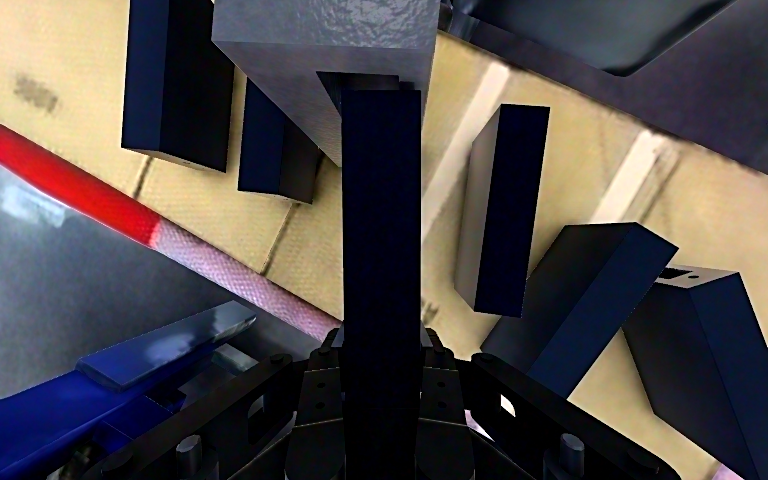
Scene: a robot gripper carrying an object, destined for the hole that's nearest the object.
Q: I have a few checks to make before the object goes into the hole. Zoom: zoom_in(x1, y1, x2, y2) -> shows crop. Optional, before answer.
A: zoom_in(180, 10, 650, 480)
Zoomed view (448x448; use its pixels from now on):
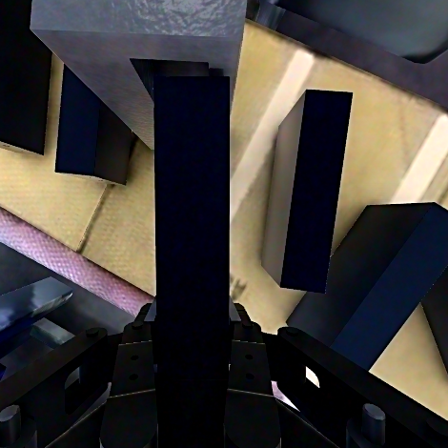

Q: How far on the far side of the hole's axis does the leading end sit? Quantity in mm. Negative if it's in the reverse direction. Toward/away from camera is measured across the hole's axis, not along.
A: -1

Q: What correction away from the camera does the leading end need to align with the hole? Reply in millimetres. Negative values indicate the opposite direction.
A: 1

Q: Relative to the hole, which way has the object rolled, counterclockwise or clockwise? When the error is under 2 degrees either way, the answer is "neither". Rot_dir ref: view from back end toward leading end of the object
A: Clockwise

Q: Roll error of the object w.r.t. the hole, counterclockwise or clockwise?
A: Clockwise

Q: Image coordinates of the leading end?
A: (191, 111)

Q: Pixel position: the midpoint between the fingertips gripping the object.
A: (193, 314)

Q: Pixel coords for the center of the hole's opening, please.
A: (181, 102)

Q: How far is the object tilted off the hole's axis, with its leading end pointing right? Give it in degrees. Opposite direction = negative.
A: -7

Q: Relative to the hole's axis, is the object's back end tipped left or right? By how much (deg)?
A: Right, 7 degrees

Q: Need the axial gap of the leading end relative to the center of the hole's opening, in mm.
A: 5 mm

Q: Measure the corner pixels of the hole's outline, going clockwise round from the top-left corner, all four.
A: (128, 58), (208, 62), (211, 128), (166, 124)

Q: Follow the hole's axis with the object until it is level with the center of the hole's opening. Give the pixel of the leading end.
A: (192, 103)
